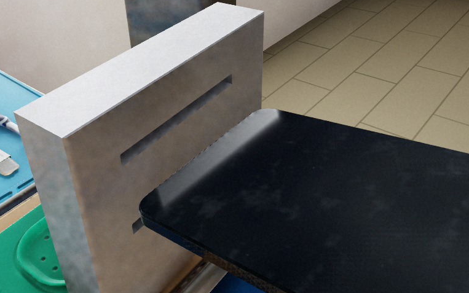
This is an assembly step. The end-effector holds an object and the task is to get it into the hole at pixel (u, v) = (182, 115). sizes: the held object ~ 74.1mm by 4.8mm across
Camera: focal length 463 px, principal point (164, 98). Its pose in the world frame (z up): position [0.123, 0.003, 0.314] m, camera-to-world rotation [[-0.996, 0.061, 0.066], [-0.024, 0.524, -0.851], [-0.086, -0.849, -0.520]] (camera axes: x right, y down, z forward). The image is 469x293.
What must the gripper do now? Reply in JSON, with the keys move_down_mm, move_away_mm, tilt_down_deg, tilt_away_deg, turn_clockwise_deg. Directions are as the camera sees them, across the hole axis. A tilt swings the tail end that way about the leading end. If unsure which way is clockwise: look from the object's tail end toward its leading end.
{"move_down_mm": -11.2, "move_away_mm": 17.2, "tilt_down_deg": 4, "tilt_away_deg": 7, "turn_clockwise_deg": 0}
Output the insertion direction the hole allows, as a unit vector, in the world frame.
[0.77, -0.63, 0.00]
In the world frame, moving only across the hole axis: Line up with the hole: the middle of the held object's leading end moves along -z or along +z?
-z
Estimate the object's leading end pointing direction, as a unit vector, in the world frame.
[0.74, -0.66, -0.14]
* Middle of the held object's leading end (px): (204, 154)
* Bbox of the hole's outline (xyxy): [119, 73, 231, 167]
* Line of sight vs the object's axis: 54°
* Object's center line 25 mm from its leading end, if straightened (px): (265, 181)
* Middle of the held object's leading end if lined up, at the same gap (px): (235, 135)
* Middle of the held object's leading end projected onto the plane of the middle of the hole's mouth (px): (150, 131)
